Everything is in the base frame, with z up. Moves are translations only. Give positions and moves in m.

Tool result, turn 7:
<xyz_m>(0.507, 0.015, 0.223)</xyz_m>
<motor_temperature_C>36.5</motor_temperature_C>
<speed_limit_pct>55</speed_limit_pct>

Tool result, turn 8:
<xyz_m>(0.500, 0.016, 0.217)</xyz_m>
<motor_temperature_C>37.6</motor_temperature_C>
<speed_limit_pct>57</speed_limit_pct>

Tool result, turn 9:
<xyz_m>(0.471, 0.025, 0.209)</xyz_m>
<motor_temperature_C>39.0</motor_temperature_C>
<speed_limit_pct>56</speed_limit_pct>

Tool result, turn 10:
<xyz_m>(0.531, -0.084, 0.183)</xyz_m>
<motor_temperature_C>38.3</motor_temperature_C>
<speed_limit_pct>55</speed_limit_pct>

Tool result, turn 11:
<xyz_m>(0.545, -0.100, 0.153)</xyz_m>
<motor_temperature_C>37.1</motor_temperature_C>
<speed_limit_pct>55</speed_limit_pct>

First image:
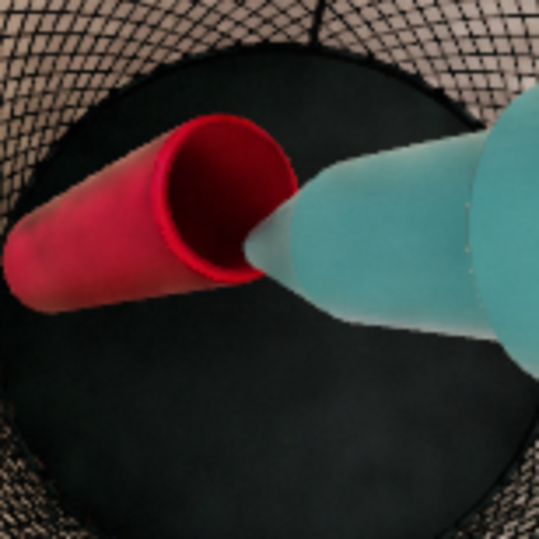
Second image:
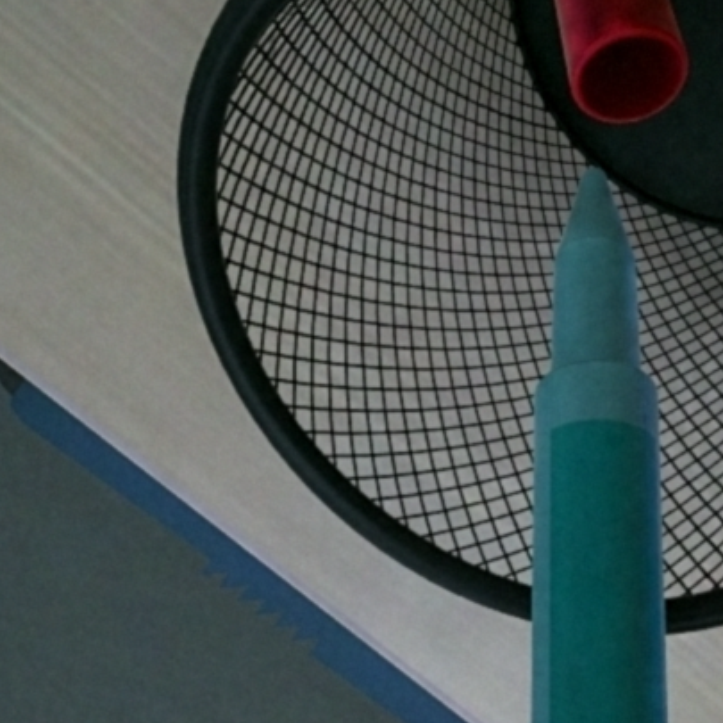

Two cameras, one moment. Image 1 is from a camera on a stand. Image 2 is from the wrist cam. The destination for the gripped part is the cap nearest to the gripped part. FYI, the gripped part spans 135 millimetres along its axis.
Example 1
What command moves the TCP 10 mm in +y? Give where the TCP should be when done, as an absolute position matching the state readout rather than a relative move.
(0.545, -0.090, 0.153)
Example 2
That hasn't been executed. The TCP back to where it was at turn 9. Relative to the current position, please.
(-0.074, 0.125, 0.056)
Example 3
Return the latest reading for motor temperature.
37.1 C
